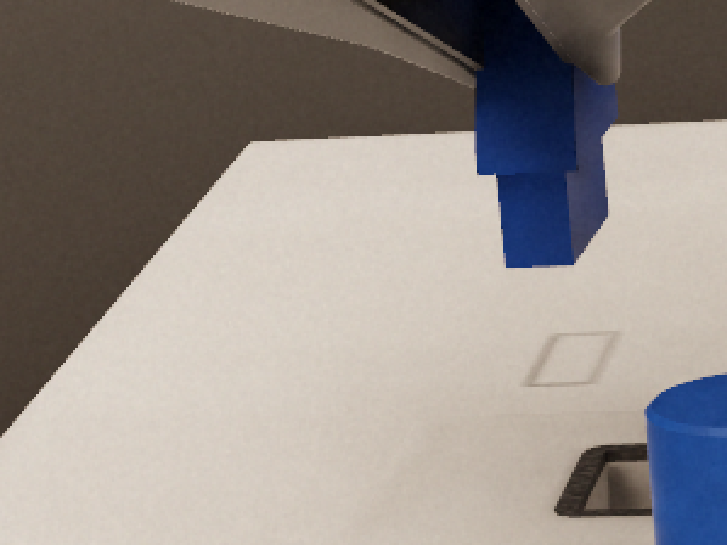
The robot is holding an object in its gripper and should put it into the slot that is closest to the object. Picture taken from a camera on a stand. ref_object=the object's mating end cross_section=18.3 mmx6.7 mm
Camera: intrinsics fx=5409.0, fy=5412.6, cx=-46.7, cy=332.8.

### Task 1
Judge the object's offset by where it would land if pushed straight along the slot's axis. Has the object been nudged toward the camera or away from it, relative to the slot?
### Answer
Away from it
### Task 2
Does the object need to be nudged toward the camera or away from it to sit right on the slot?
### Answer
Toward it
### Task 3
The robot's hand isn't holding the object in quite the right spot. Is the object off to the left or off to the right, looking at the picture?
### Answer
It's off to the left.
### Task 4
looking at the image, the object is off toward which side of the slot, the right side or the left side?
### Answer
the left side
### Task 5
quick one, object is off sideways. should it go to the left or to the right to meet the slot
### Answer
to the right
